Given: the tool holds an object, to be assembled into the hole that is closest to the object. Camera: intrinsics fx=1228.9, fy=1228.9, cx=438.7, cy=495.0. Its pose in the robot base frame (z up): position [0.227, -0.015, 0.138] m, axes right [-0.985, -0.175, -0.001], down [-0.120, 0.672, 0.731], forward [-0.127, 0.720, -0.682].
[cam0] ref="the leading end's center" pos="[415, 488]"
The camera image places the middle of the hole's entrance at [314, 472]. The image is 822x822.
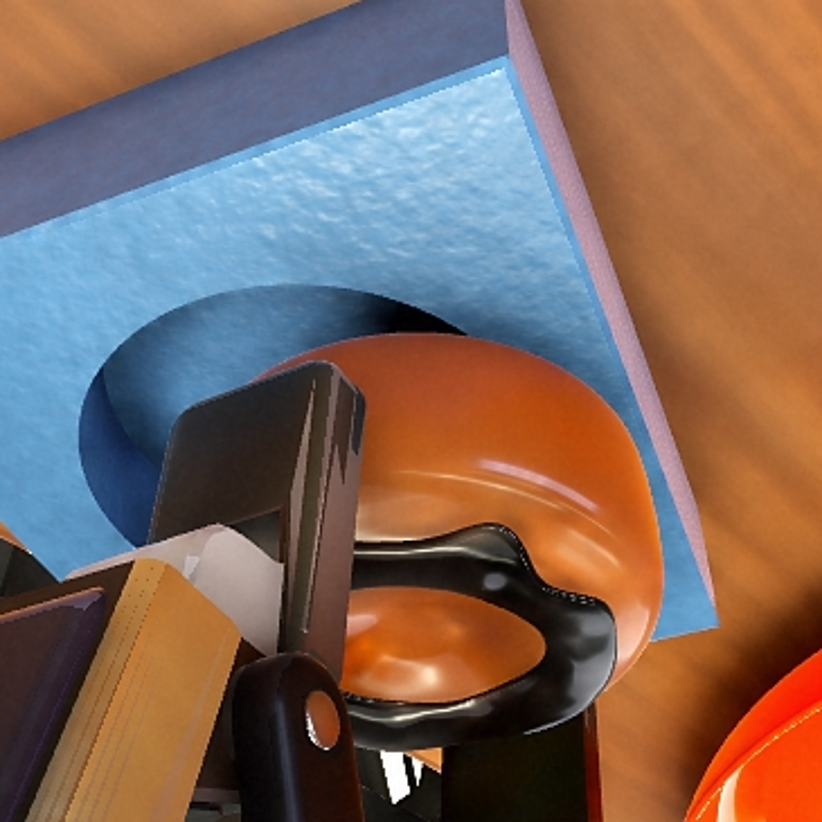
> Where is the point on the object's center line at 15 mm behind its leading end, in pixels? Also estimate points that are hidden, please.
[416, 581]
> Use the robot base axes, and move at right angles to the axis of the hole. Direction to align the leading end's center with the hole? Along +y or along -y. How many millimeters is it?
1 mm +y
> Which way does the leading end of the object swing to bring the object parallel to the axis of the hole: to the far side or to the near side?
Far side
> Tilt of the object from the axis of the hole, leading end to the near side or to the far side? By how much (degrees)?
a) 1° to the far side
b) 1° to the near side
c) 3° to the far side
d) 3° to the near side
d
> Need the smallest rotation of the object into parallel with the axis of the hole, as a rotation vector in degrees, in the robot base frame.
[3, 2, 0]
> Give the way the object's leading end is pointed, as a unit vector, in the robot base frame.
[0.03, -0.05, -1.00]
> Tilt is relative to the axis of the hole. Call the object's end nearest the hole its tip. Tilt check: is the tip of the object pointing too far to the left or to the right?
left
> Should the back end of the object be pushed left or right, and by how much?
Left, 2°
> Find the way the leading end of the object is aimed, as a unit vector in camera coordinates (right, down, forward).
[-0.02, -0.77, 0.64]
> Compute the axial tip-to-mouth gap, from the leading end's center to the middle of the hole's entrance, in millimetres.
2
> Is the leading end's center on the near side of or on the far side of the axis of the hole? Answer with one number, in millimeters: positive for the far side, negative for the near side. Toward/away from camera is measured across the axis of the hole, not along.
0
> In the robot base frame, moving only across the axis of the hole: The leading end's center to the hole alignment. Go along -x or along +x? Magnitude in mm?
13 mm +x
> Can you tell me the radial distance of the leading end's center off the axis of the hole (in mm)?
13
